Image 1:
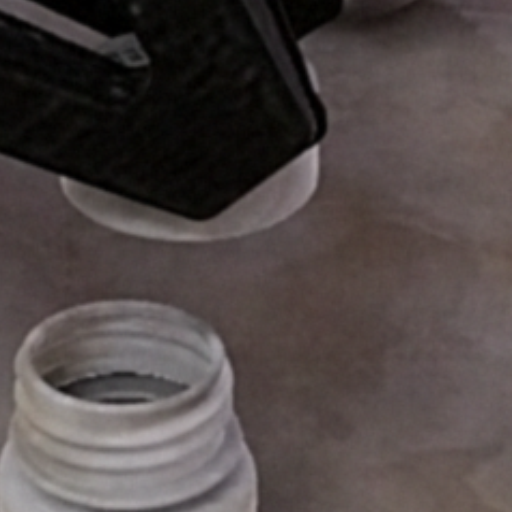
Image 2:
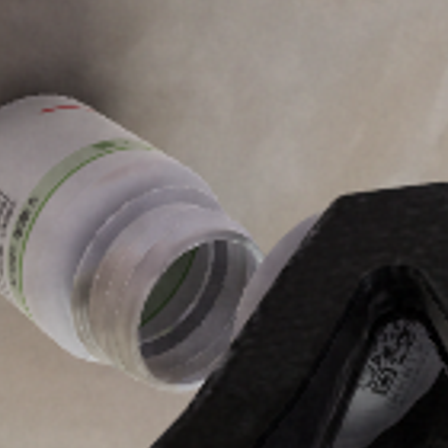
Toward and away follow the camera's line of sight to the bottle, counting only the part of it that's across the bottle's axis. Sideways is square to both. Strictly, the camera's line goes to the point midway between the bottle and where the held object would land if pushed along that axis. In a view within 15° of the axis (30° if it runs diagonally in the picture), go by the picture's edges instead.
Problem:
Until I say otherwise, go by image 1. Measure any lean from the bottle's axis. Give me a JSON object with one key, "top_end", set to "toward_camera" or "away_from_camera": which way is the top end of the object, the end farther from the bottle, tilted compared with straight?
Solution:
{"top_end": "toward_camera"}
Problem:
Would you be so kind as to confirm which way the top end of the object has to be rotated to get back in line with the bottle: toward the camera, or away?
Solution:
Away
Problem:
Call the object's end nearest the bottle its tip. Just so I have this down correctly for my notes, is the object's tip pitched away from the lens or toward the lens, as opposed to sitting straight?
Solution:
Away
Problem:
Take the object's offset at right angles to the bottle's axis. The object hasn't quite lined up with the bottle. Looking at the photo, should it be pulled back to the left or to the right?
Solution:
It should be pulled back to the left.
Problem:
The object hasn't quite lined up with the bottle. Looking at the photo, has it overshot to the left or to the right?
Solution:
It has overshot to the right.
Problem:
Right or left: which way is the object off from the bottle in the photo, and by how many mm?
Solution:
Right, 7.3 mm
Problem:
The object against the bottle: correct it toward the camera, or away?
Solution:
toward the camera
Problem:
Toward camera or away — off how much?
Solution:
5.5 mm away from the camera.
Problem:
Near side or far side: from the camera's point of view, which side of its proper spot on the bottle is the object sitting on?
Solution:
Far side
